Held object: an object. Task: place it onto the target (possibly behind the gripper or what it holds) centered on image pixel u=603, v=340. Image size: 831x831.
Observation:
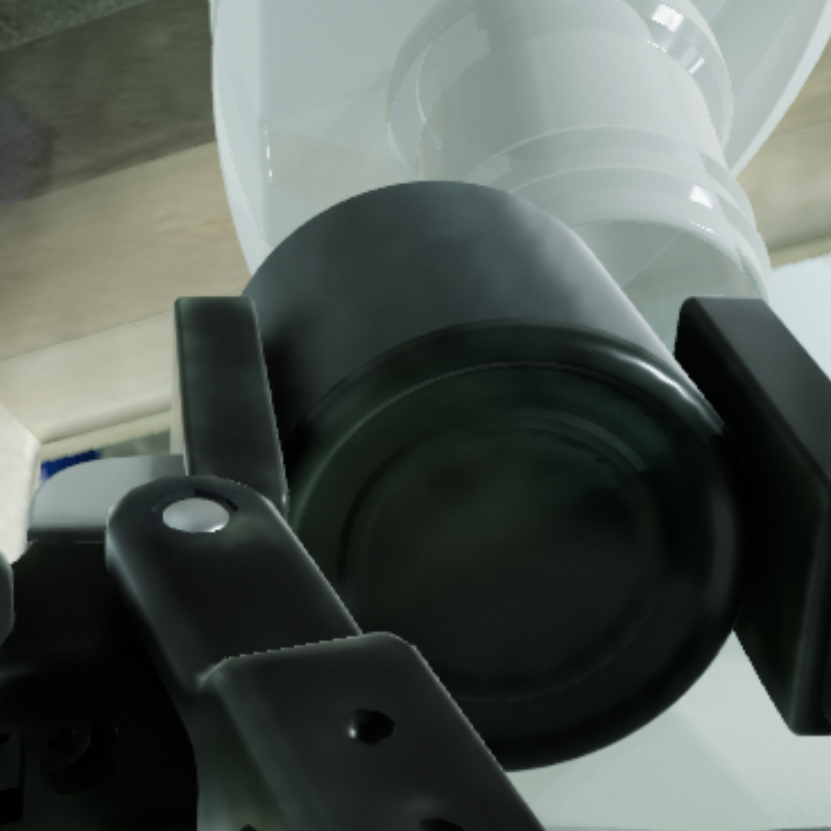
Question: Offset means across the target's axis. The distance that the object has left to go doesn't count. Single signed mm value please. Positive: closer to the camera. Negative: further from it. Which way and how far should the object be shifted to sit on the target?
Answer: -7

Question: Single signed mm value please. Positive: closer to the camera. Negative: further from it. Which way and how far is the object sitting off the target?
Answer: 7

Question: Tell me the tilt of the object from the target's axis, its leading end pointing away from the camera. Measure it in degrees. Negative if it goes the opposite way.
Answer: 20.2

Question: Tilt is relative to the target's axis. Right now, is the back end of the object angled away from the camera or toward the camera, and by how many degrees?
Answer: Toward the camera, 20.2 degrees

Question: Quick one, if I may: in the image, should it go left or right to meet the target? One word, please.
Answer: right

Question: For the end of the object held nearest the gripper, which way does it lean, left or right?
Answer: right

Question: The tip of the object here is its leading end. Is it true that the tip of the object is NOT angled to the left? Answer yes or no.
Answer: no
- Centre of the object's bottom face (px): (422, 373)
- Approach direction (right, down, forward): [0.05, -0.64, 0.77]
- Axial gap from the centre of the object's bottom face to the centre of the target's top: 8 mm
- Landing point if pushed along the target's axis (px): (415, 319)
